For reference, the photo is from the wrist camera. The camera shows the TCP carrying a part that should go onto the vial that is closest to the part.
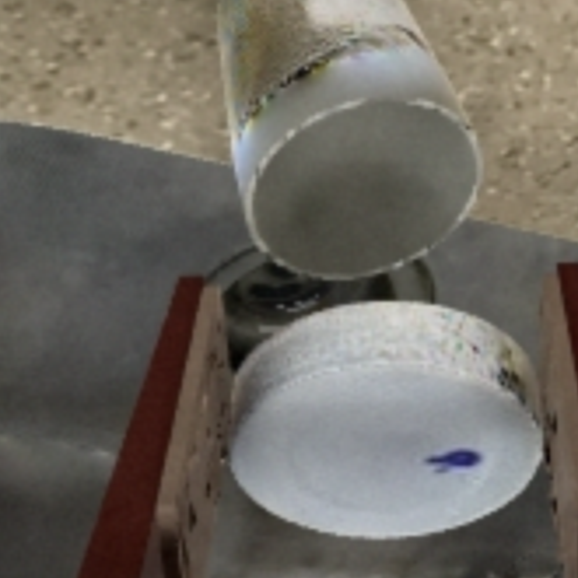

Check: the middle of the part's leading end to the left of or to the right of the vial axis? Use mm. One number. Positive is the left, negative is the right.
6.4
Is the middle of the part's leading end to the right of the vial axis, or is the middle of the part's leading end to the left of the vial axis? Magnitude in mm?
Left, 6.4 mm
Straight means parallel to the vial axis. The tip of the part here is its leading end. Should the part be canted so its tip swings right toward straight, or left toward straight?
Left
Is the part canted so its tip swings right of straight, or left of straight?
Right
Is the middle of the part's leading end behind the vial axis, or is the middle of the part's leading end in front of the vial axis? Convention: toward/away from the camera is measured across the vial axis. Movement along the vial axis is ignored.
Behind
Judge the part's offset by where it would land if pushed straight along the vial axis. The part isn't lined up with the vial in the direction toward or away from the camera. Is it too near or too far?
Too far
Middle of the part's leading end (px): (386, 395)
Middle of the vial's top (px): (367, 193)
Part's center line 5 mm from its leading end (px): (386, 426)
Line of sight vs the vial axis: 46.1°
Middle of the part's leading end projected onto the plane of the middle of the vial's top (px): (336, 228)
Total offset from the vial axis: 8.3 mm
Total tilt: 14.2°
